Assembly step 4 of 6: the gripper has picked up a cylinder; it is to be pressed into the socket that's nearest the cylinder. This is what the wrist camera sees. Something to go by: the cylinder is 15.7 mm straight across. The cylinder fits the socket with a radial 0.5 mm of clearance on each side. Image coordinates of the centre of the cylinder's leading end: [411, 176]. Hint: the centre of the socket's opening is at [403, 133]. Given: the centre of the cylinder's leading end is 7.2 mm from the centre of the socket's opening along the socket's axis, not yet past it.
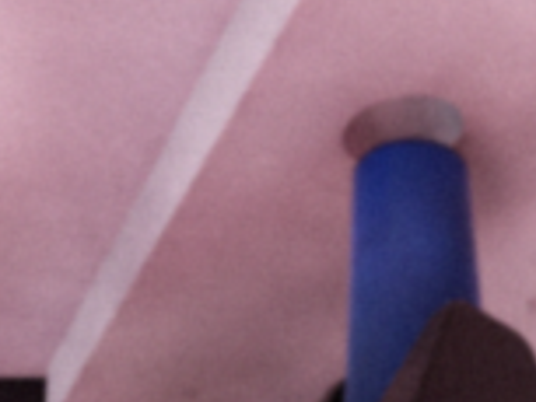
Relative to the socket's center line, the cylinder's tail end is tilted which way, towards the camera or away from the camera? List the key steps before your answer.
If it were straight, the cylinder would be seen about 59° from end-on
It's seen about 48° from end-on
Its tail end leans 59 - 48 = 11° towards the camera, so its leading end points away from the camera
Final answer: towards
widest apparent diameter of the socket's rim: 122 px
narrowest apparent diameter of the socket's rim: 68 px
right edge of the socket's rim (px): [463, 120]
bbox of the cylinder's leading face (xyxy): [352, 135, 469, 213]
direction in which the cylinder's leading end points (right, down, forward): [-0.03, -0.70, 0.71]
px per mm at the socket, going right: 7.2
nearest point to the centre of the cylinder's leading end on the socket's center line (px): [412, 177]
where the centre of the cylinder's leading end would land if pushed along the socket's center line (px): [401, 132]
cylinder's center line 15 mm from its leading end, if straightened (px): [433, 277]
